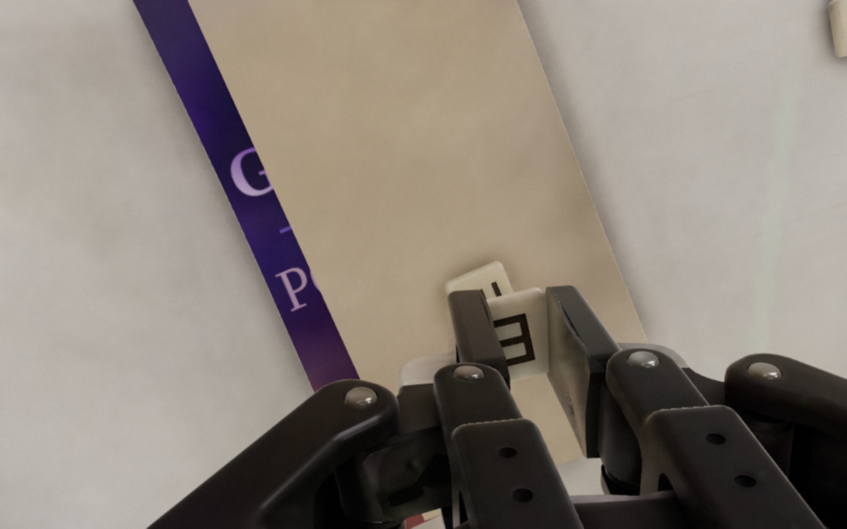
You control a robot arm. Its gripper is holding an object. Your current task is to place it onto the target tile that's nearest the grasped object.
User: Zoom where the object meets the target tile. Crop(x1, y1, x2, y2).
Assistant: crop(330, 200, 570, 440)
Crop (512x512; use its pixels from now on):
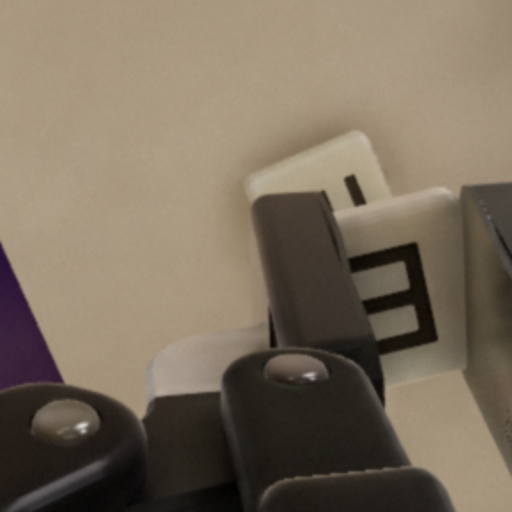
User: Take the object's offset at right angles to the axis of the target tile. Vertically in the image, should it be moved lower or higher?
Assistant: Lower
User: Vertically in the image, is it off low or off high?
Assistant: High
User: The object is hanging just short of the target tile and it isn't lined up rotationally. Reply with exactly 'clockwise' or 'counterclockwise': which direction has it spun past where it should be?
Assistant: clockwise
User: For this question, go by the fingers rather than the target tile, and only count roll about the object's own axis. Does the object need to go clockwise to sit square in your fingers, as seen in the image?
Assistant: Yes
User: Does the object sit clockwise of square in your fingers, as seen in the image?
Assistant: No
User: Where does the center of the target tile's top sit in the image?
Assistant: [329, 216]
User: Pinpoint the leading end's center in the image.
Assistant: [382, 288]
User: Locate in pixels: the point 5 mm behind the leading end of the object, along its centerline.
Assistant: [390, 299]
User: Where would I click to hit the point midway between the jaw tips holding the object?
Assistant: [383, 278]
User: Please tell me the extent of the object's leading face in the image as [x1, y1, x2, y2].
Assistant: [277, 183, 486, 393]
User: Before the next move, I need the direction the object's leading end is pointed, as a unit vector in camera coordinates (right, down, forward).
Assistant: [-0.06, -0.13, 0.99]
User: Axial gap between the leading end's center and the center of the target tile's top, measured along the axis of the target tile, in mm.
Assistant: Can't tell exactly from nearly end-on: about 45 to 70 mm. A side view would settle it.
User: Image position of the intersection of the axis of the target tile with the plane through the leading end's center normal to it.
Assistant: [403, 317]
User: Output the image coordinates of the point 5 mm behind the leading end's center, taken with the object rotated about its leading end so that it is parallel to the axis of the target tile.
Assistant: [390, 299]
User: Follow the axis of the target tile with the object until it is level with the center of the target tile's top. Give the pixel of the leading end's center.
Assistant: [313, 194]
